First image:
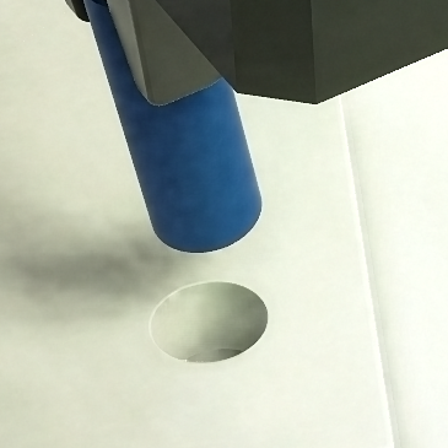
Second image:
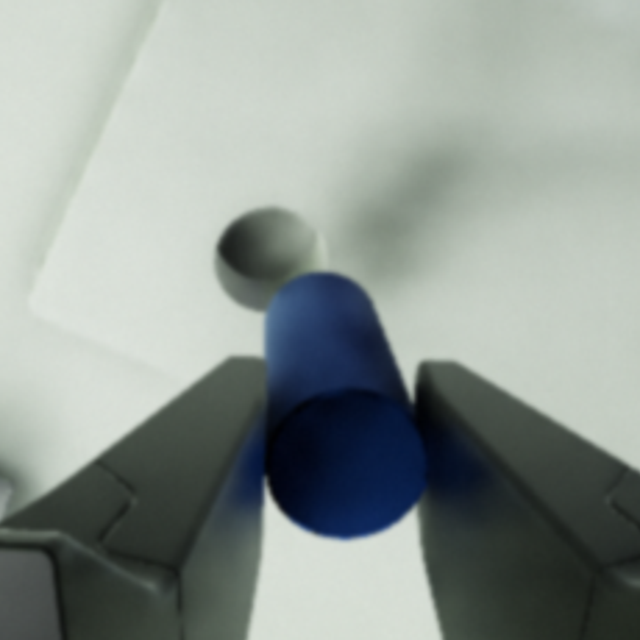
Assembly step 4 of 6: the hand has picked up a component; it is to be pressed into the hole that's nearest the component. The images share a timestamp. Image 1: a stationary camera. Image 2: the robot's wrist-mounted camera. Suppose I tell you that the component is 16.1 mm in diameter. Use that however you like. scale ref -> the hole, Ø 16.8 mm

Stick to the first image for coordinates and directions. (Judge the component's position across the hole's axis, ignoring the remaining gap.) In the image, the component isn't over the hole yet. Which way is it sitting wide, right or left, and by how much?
Right, 1.9 mm

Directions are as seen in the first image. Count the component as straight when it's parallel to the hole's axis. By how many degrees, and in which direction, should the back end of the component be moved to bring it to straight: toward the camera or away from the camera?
5.8°, away from the camera

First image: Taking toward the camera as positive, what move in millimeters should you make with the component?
7.7 mm

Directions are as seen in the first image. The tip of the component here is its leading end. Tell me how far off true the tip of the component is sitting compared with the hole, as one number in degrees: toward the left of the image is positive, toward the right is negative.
-5.4°

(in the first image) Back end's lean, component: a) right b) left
b
